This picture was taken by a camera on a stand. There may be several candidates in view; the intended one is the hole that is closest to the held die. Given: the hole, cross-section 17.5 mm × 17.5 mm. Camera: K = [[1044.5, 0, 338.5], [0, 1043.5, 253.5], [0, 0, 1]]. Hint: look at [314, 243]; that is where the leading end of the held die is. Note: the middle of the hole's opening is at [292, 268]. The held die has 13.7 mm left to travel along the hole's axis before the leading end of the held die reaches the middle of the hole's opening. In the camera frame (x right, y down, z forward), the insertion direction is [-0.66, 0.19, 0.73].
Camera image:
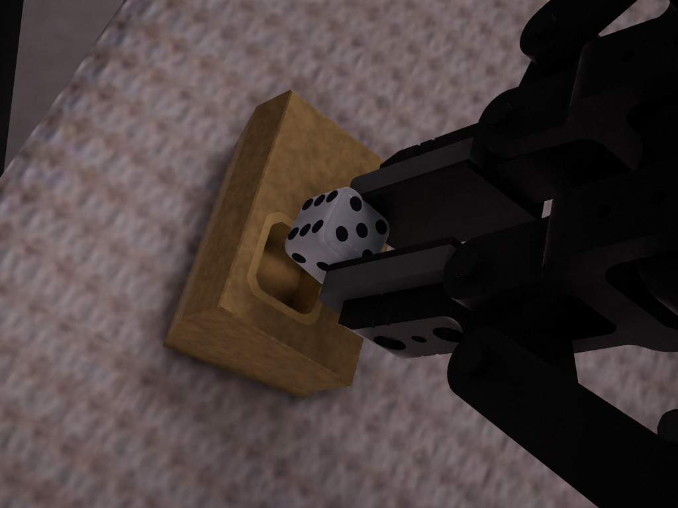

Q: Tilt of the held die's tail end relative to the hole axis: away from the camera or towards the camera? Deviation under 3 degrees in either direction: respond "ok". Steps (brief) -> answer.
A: If it were straight, the held die would be seen about 42° from end-on
It's seen about 41° from end-on
Its tail end leans 42 - 41 = 1° towards the camera, so its leading end points away from the camera
Answer: ok
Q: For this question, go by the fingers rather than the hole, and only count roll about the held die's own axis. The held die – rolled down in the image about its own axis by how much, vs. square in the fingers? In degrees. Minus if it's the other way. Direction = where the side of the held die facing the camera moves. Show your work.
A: Across its leading end, its midline runs from [290, 223] to [337, 264]
Square in the fingers, that would run from [288, 228] to [338, 259]
So it's rolled about 10° up in the image
Answer: -10
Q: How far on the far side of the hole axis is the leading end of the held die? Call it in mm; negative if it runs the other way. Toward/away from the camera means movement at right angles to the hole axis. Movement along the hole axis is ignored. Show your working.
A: Leading end at [314, 243], hole at [292, 268]
Gap along the axis ≈ 13.7 mm
Pushed straight in, it lands at [274, 256]
Its miss has a component of 13.8 px towards the camera
Scale that way ≈ 3.41 px/mm
Offset = 13.8 / 3.41 = 4.0 mm
Answer: -4.0
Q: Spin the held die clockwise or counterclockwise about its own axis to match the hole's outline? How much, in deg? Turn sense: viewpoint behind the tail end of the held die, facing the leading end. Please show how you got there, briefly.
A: Across its leading end, its midline runs from [290, 223] to [337, 264]
Matched to the hole, that would run from [288, 227] to [338, 260]
So it's rolled about 8° clockwise
Answer: Counterclockwise, 8 degrees
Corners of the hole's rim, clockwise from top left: [274, 216], [330, 253], [310, 320], [252, 284]
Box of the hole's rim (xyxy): [252, 216, 330, 320]
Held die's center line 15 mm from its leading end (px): [361, 230]
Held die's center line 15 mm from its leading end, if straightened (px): [361, 229]
